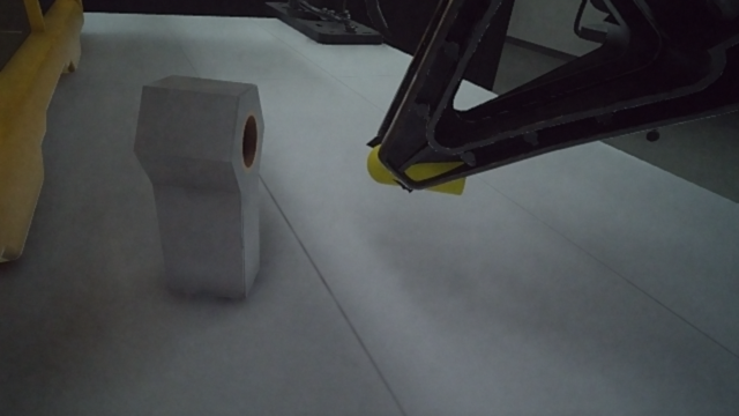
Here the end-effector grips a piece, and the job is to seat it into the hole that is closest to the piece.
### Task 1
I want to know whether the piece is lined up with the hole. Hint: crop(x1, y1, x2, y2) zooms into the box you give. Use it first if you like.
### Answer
crop(200, 50, 510, 360)
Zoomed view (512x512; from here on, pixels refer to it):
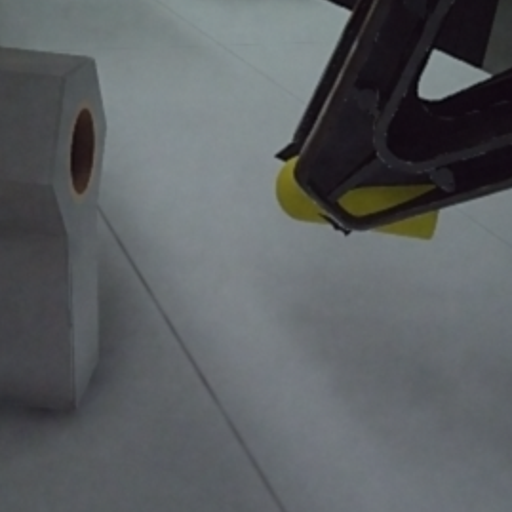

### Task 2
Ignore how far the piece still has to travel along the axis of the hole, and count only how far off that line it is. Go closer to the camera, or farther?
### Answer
Closer.

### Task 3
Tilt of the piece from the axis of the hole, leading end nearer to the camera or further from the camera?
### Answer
Further
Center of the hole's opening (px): (83, 151)
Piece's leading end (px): (275, 185)
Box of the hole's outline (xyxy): [70, 108, 94, 194]
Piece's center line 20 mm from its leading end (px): (404, 196)
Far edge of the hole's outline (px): (94, 153)
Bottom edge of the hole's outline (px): (79, 194)
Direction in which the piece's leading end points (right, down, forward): [-0.99, -0.09, 0.08]
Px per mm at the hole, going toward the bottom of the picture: 7.1
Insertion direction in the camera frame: [-0.99, -0.11, -0.02]
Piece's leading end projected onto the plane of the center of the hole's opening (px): (98, 166)
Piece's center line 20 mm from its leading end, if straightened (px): (402, 199)
